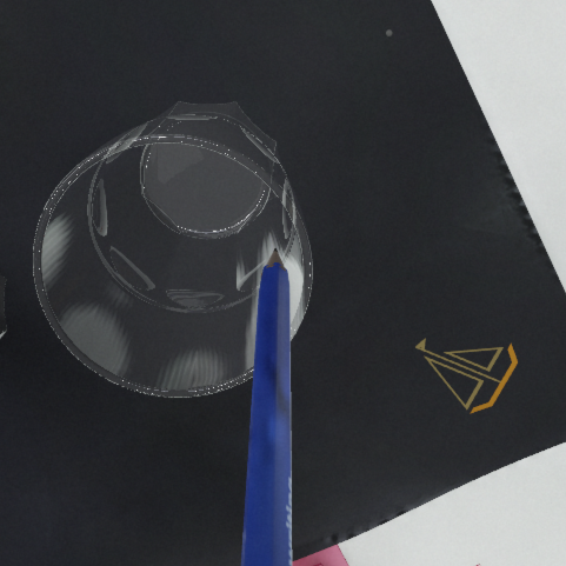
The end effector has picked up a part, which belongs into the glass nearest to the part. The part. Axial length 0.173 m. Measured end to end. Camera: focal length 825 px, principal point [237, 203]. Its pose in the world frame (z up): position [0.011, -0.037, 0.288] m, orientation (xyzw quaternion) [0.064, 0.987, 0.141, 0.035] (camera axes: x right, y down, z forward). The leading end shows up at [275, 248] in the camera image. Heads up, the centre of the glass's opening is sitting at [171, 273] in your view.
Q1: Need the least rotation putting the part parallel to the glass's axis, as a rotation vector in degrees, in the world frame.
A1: [6, -1, 0]
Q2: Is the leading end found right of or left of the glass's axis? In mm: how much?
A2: Right, 27 mm
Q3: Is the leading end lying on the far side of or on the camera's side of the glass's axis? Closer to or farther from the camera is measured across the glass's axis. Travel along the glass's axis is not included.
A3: Camera's side
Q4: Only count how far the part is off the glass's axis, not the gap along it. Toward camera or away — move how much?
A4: 14 mm away from the camera.
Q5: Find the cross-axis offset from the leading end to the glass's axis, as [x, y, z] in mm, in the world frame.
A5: [29.6, 4.6, 0.0]
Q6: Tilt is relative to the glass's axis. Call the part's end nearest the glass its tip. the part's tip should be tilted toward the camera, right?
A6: no
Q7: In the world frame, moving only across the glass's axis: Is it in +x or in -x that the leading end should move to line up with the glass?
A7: +x
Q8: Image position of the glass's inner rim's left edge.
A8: [40, 247]
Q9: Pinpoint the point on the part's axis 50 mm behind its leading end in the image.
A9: [272, 351]
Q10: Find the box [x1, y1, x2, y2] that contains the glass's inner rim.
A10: [40, 143, 303, 391]
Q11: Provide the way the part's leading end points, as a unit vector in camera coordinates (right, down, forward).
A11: [0.05, -0.39, 0.92]
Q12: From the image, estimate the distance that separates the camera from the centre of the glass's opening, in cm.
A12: 23.0 cm
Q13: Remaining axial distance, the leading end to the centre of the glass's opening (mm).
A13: 3 mm
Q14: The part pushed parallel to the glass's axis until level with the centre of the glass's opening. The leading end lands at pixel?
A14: [275, 245]
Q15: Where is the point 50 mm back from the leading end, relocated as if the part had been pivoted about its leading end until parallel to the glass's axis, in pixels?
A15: [273, 328]
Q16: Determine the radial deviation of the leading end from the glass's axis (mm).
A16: 30 mm
